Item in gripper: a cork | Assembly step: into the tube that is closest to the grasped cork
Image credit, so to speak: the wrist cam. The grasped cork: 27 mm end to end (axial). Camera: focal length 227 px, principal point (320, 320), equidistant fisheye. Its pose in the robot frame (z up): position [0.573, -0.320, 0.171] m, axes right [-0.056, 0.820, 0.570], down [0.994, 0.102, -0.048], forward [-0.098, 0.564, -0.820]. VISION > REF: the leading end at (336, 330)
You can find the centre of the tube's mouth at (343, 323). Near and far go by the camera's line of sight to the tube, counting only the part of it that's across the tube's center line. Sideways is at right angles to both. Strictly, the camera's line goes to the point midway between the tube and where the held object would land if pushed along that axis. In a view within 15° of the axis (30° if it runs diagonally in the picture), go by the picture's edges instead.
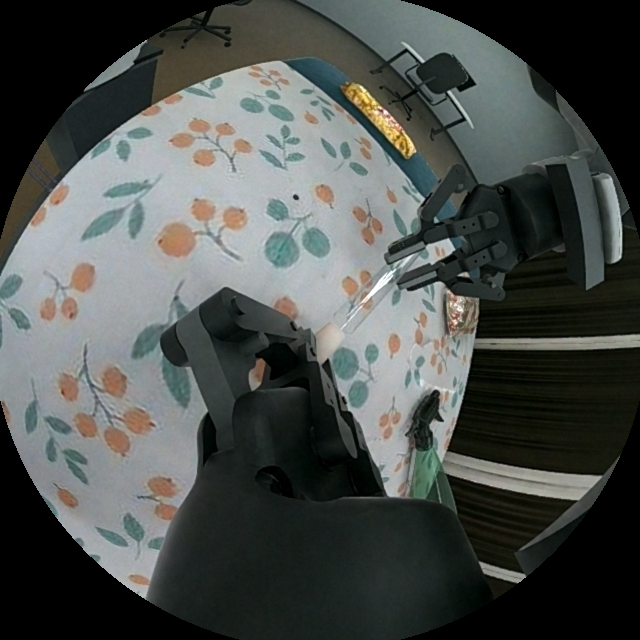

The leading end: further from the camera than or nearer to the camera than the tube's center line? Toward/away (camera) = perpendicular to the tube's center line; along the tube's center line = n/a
Further
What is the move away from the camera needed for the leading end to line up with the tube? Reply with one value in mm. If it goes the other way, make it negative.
-3.2
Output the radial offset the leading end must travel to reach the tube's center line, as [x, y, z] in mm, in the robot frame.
[-1.2, -1.1, 2.8]
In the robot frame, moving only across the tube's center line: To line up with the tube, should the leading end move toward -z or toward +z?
+z
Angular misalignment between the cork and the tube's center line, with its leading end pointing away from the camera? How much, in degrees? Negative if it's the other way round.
-12
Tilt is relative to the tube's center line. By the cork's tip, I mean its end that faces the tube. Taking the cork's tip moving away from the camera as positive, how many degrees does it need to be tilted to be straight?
12°
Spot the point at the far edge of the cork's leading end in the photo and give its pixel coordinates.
(334, 332)
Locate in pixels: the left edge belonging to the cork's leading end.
(328, 322)
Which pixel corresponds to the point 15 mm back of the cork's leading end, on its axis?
(322, 344)
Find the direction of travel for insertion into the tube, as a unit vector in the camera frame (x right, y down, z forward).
[0.64, -0.60, 0.48]
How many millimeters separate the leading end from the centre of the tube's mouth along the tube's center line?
5.8 mm
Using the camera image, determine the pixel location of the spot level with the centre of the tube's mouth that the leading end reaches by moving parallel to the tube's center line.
(341, 325)
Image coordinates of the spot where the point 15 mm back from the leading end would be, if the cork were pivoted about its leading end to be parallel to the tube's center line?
(323, 343)
